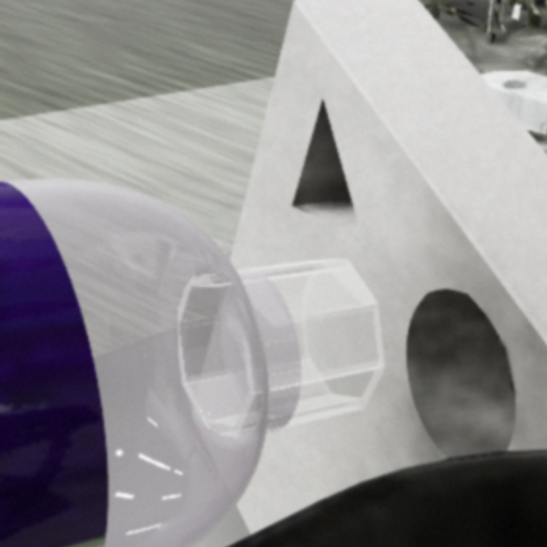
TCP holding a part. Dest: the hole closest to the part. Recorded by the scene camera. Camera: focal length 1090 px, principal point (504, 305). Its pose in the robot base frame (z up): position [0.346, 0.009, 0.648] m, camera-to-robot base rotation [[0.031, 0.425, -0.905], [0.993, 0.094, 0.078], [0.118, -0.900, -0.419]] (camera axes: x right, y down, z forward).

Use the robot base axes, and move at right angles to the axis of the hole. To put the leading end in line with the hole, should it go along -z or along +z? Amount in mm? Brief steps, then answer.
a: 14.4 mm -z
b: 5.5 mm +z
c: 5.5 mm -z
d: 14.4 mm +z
Move toward the bottom of the picture ≈ 10.0 mm, along [0.44, 0.32, -0.84]
Move to the far side ≈ -5.3 mm, along [-0.68, -0.49, -0.54]
z: 10.0 × -0.84 + -5.3 × -0.54 = -5.5 mm
Answer: c
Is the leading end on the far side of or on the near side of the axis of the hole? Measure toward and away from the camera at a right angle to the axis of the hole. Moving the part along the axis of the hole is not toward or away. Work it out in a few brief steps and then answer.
Leading end at (339, 333), hole at (457, 379)
Gap along the axis ≈ 13.5 mm
Pushed straight in, it lands at (421, 315)
Its miss has a component of 20.2 px to the far side
Scale that way ≈ 3.8 px/mm
Offset = 20.2 / 3.8 = 5.3 mm
Answer: Far side
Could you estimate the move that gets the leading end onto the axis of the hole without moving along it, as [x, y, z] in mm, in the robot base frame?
[8.0, 5.8, -5.5]
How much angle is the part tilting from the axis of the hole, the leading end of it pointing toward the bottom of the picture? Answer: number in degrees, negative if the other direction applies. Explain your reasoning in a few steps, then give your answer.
Leading end at (339, 333)
30 mm back along its center line: (125, 371)
If it were straight, that would be at (121, 379)
The difference has a component of 6.5 px toward the top of the picture
At about 8.35 px/mm, that's 6.5 / 8.35 = 0.8 mm
Its back end leans asin(0.8 / 30) = 2° that way, so its leading end points toward the bottom of the picture
Answer: 2
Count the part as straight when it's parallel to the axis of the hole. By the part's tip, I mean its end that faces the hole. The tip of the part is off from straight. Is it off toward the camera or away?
away
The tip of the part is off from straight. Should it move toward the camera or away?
toward
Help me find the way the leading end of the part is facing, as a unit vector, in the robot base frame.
[-0.62, 0.79, -0.06]
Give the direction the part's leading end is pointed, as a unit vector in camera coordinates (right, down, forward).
[0.75, -0.14, 0.64]
